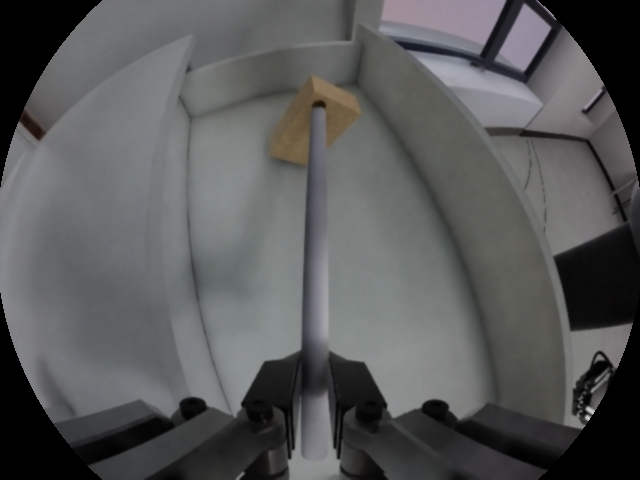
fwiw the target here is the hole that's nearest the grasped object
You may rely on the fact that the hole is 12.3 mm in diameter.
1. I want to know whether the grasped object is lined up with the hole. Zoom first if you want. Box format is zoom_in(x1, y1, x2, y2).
zoom_in(270, 60, 370, 160)
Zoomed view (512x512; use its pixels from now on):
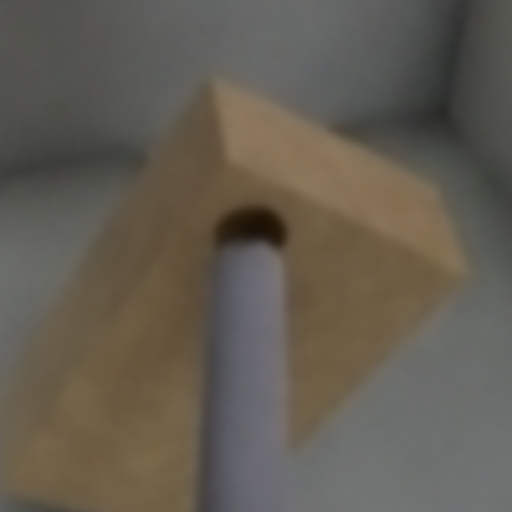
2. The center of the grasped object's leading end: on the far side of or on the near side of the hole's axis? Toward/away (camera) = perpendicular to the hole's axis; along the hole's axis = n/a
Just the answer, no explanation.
Near side
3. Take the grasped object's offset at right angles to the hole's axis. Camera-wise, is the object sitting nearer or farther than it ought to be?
nearer
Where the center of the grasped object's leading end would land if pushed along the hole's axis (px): (238, 222)
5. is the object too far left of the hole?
yes
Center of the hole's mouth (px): (250, 235)
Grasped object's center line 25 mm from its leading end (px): (245, 350)
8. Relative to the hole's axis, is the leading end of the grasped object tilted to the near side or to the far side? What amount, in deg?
8.8 degrees to the far side
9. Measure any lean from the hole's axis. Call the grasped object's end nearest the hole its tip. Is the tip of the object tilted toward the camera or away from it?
away
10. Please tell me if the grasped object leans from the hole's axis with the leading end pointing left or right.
Right
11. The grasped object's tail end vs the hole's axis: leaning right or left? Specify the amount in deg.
6.0 degrees left
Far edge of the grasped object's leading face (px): (252, 290)
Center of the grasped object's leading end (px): (246, 263)
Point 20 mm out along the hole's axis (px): (265, 310)
